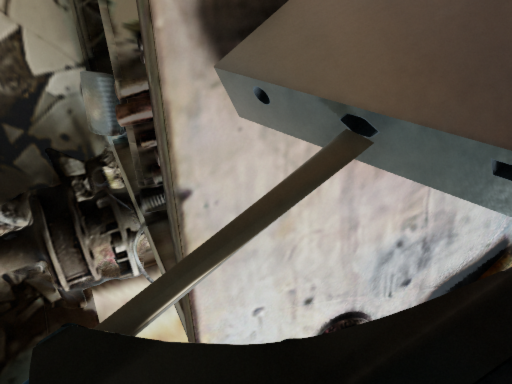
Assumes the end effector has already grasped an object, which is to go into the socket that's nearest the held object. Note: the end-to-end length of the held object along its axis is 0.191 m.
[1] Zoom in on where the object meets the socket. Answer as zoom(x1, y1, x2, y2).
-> zoom(260, 70, 450, 260)
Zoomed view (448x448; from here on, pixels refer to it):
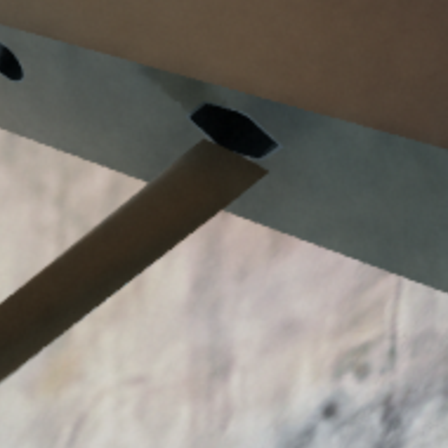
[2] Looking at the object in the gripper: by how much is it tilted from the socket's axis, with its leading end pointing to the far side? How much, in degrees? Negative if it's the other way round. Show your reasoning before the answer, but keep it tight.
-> If it were straight, the object would be seen about 60° from end-on
It's seen about 64° from end-on
Its back end leans 64 - 60 = 4° to the far side, so its leading end points to the near side
Answer: -4
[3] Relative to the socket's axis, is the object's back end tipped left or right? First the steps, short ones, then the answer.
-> Leading end at [235, 154]
30 mm back along its center line: [70, 287]
If it were straight, that would be at [94, 305]
The difference has a component of 30.0 px left
At about 7.69 px/mm, that's 30.0 / 7.69 = 3.9 mm
Its back end leans asin(3.9 / 30) = 7° that way, so its leading end points right
Answer: left
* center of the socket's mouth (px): [232, 131]
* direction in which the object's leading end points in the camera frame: [0.77, -0.60, 0.22]
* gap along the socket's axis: 2.3 mm
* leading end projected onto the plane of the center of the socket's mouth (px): [245, 143]
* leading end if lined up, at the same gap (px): [222, 142]
